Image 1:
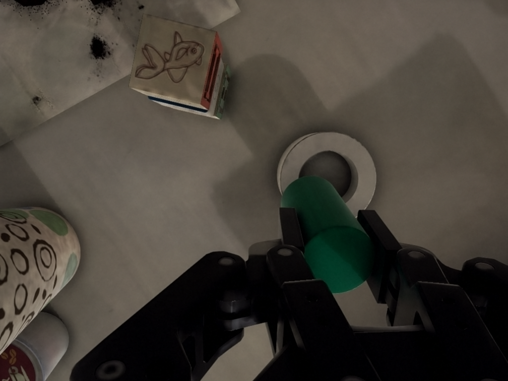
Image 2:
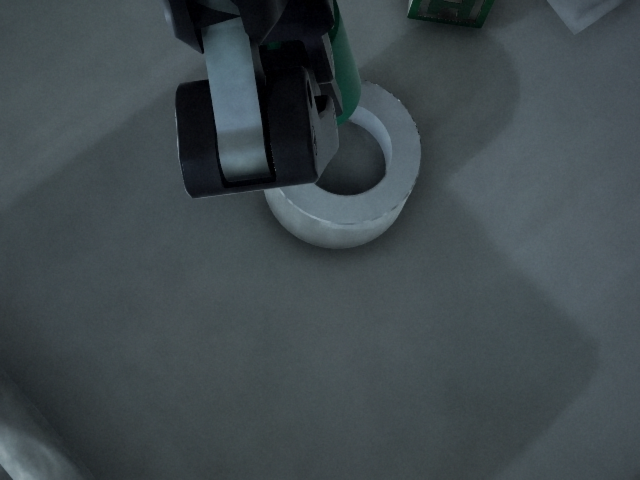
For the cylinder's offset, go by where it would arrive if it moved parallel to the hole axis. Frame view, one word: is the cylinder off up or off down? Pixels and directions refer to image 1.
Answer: down

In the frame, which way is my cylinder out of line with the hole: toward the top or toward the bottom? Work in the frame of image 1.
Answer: bottom

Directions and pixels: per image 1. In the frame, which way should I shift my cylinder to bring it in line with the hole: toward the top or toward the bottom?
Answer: top

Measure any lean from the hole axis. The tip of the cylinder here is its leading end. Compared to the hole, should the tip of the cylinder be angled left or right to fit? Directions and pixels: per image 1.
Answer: Right.

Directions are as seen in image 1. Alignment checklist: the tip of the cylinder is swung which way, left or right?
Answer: left

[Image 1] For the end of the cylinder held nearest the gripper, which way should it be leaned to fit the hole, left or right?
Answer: left

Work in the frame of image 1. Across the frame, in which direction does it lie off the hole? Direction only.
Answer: left

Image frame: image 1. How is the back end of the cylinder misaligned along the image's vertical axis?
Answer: Tilted down

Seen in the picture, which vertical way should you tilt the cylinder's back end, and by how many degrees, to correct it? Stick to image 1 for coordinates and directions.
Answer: Up, 13°

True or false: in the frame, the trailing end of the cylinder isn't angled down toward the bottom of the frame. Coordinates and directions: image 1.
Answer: False
